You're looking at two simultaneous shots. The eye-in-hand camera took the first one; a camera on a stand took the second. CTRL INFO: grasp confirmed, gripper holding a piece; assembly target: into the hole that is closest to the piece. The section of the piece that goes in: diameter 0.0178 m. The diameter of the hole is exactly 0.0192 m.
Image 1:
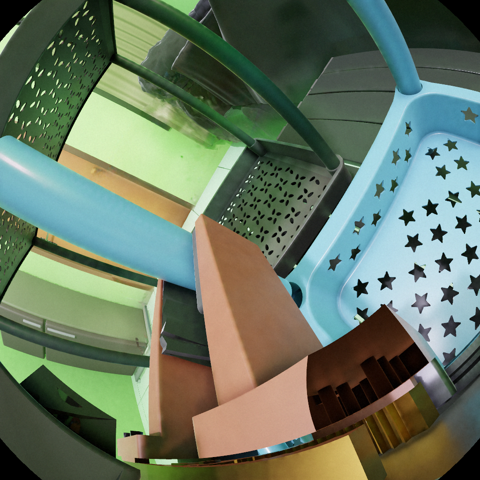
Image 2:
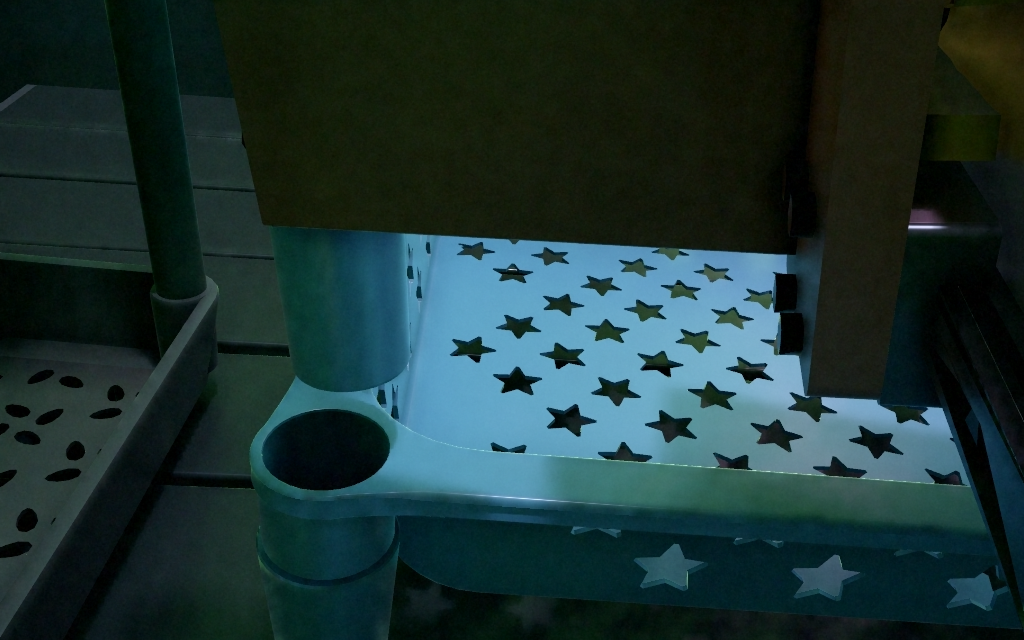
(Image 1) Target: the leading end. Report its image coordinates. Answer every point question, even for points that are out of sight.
(279, 295)
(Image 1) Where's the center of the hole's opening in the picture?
(287, 298)
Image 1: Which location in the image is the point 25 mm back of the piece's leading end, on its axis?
(242, 282)
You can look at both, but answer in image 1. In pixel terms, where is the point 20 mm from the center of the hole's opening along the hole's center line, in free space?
(264, 293)
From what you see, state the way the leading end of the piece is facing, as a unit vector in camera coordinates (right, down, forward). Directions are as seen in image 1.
[0.75, 0.39, 0.54]
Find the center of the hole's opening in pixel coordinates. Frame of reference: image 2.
(326, 446)
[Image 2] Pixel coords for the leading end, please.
(352, 364)
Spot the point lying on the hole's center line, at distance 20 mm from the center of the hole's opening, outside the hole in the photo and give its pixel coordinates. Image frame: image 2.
(323, 338)
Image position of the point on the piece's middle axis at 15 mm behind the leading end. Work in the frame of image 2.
(343, 275)
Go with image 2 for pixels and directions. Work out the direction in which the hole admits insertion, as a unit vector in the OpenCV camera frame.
[-0.08, 0.85, 0.52]
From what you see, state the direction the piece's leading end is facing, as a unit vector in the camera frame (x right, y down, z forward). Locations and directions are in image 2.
[0.00, 0.87, 0.50]
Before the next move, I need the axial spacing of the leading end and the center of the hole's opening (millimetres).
14.1 mm
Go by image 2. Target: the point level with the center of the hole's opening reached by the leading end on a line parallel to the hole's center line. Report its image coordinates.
(353, 437)
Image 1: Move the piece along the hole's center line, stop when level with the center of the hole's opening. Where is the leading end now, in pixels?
(294, 299)
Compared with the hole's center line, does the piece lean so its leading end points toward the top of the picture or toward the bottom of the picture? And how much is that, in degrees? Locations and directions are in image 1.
down, 3.6 degrees
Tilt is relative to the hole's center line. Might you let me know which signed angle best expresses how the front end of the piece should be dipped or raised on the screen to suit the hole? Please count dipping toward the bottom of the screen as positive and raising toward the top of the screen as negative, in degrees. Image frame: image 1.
-3.6°
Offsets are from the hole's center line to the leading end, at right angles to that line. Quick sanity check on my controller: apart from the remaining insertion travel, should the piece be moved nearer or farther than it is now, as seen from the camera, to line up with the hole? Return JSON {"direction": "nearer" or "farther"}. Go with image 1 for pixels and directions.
{"direction": "farther"}
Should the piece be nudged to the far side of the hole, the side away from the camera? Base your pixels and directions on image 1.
Yes
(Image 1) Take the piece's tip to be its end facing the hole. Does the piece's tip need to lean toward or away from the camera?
It needs to lean away from the camera.
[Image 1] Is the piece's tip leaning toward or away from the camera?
It's leaning toward the camera.
